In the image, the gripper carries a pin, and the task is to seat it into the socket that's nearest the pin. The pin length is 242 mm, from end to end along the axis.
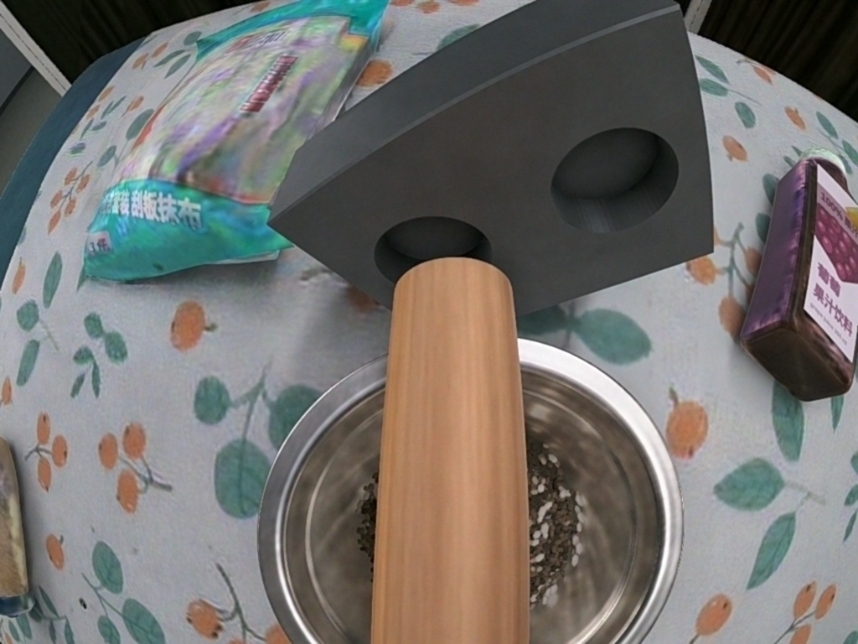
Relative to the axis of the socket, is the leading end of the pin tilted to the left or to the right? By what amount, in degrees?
1 degree right

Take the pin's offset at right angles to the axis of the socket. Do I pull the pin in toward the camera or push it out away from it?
Pull it in toward the camera, 1.1 mm.

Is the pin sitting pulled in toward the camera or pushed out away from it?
Pushed out away from the camera, 1.1 mm.

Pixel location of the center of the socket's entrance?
[433, 259]

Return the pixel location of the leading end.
[453, 292]

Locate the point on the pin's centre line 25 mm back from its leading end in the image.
[454, 399]

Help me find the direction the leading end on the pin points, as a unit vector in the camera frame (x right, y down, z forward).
[0.02, -0.86, 0.50]

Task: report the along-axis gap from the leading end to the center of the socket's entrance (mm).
8.9

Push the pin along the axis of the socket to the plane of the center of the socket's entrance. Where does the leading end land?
[452, 261]

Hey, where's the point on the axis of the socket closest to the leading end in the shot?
[433, 290]
